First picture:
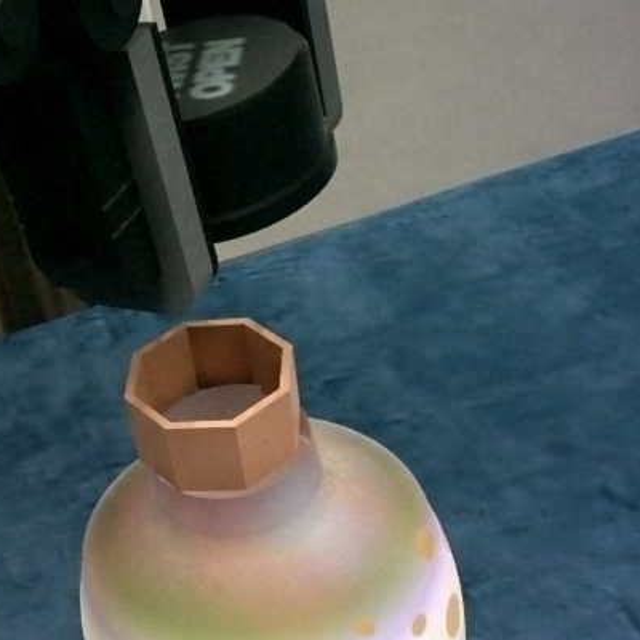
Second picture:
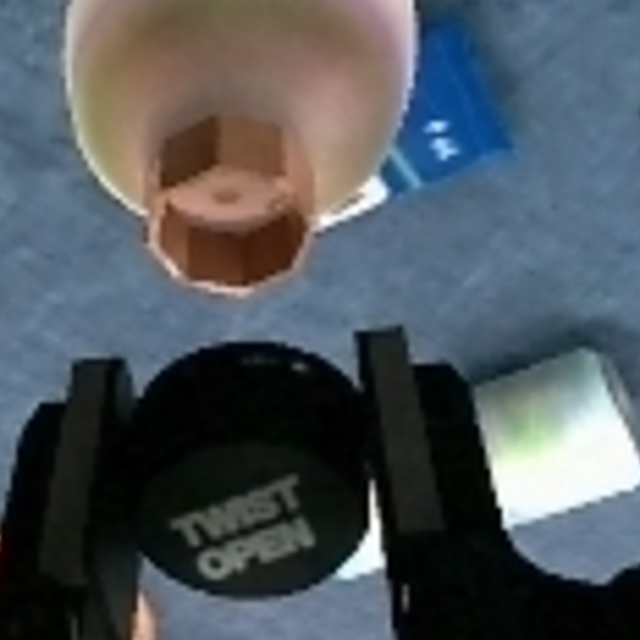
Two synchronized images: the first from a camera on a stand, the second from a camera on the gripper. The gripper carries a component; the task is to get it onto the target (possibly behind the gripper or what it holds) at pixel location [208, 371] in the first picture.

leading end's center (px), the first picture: [217, 179]
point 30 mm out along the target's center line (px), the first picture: [179, 211]
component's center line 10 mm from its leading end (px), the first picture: [201, 114]
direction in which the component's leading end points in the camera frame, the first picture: [0.29, 0.74, 0.61]
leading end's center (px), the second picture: [250, 431]
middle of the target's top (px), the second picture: [231, 234]
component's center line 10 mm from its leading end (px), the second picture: [251, 485]
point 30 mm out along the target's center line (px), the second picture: [231, 376]
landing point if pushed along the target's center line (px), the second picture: [247, 261]
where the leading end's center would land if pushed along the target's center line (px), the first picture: [248, 371]
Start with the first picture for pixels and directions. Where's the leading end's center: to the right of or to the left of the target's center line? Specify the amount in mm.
6.0 mm right
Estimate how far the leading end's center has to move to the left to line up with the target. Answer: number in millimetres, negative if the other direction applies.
6.0
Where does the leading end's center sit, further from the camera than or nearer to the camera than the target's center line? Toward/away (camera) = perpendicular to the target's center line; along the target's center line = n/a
nearer
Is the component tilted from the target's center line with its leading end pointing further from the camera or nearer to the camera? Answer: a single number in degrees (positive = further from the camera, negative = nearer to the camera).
-4
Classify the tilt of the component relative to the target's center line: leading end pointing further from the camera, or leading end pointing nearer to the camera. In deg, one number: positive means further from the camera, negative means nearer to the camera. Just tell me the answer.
-4
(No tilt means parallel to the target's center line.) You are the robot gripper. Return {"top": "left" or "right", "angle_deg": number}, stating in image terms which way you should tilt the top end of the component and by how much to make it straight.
{"top": "right", "angle_deg": 5}
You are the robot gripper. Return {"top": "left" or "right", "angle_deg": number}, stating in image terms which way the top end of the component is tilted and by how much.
{"top": "left", "angle_deg": 5}
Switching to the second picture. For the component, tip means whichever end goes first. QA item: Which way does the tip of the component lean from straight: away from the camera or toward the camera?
The tip leans 6° away from the camera.
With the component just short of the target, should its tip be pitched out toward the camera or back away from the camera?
Out toward the camera
